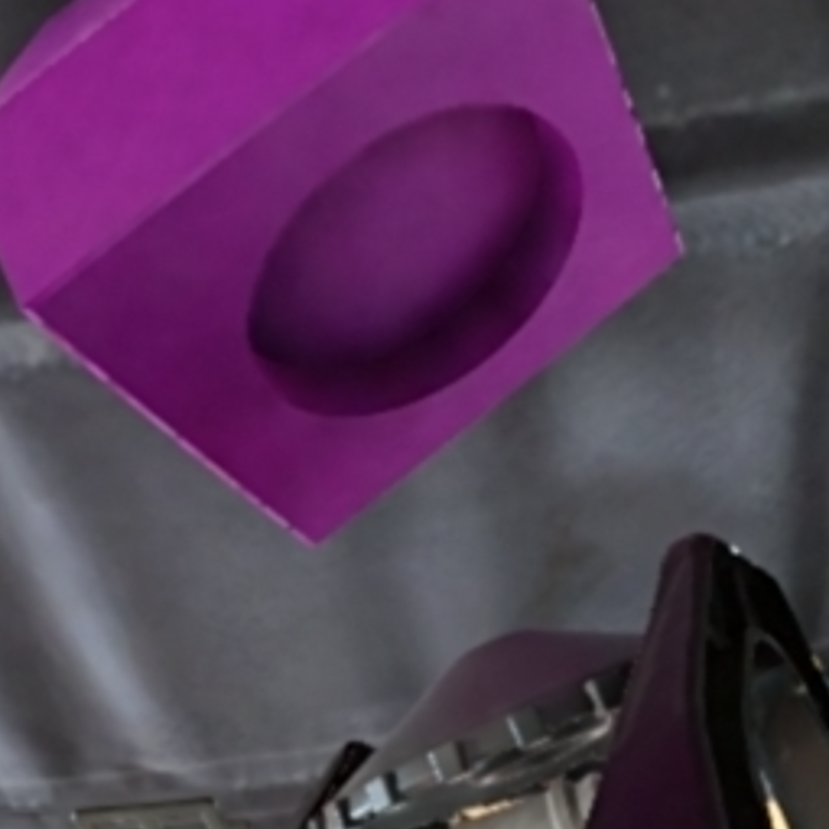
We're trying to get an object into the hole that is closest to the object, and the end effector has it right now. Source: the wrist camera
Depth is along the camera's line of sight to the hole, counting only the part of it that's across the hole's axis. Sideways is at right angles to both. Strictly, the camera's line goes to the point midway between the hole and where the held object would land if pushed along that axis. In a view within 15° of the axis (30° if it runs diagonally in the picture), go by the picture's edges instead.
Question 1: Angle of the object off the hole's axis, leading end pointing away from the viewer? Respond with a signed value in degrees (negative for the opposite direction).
-10
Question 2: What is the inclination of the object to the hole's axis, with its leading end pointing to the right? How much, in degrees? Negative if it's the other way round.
13
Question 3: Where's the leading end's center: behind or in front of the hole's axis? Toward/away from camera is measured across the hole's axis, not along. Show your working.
Leading end at x=493, y=649, hole at x=425, y=271
Gap along the axis ≈ 30.5 mm
Pushed straight in, it lands at x=363, y=469
Its miss has a component of 120.0 px away from the viewer
Scale that way ≈ 4.85 px/mm
Offset = 120.0 / 4.85 = 24.7 mm
Answer: Behind
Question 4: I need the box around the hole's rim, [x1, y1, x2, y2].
[248, 103, 582, 417]
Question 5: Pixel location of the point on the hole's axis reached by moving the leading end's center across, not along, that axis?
x=584, y=455
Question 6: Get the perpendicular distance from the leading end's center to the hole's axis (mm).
32.0 mm
